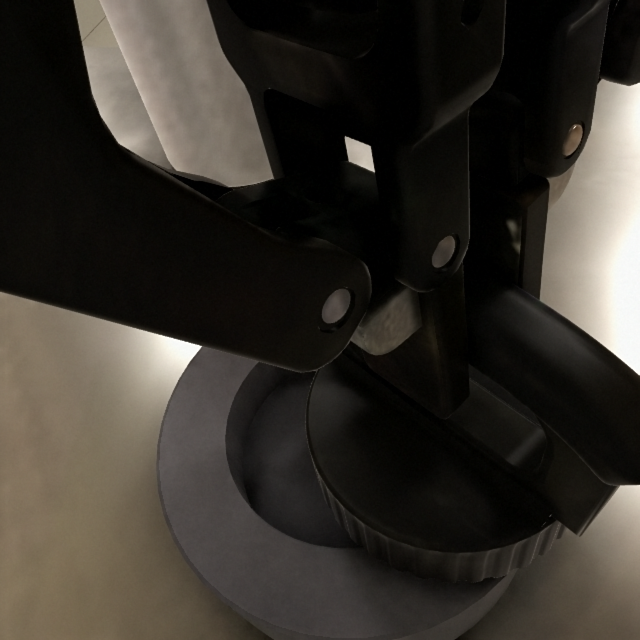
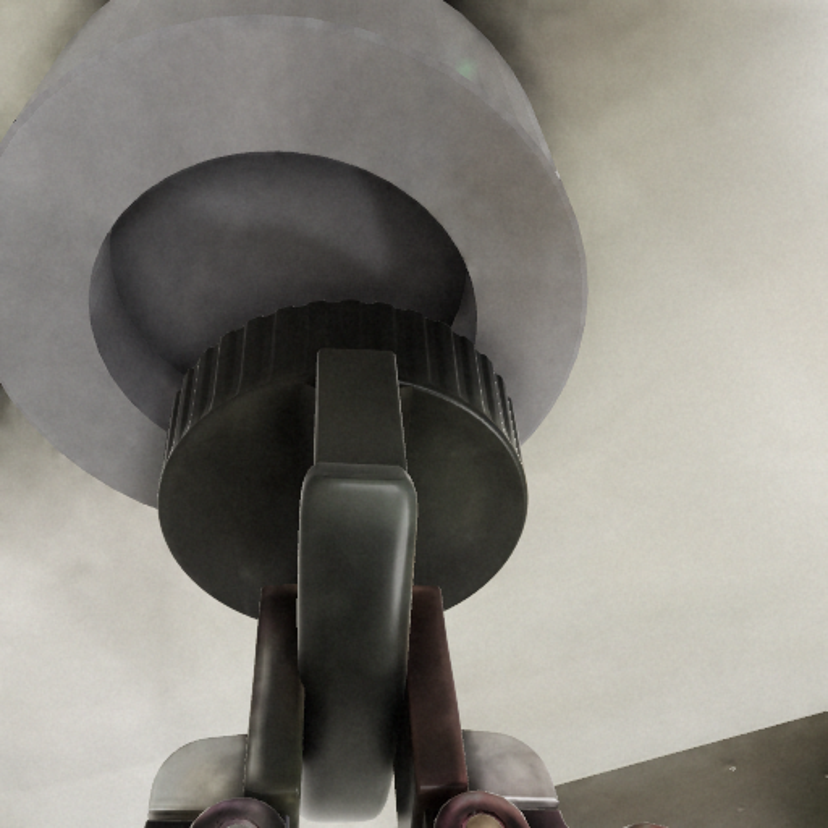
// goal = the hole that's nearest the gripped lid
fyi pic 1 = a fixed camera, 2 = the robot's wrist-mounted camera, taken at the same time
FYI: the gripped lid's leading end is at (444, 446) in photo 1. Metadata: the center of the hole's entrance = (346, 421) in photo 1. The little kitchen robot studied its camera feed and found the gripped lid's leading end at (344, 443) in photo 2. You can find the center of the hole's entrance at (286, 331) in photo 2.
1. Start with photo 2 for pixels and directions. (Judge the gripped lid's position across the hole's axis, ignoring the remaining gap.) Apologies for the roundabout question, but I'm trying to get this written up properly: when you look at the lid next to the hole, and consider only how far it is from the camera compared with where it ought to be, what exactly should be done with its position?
Move it closer to the camera

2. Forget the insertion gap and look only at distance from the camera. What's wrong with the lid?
Too far from the camera.

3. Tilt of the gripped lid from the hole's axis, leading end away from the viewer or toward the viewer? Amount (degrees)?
Away, 1 degree

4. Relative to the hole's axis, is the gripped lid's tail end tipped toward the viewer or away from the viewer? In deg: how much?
Toward, 1 degree
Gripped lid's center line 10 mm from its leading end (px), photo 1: (445, 429)
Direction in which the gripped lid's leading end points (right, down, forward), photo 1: [0.15, 0.61, 0.78]
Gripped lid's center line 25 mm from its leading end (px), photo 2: (346, 534)
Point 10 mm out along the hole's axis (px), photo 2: (284, 364)
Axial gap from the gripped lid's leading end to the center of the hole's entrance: 2 mm
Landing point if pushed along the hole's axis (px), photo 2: (344, 437)
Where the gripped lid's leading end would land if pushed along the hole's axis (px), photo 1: (444, 449)

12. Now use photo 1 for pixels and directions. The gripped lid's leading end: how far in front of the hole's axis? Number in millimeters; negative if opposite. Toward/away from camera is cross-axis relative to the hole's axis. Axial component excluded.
11
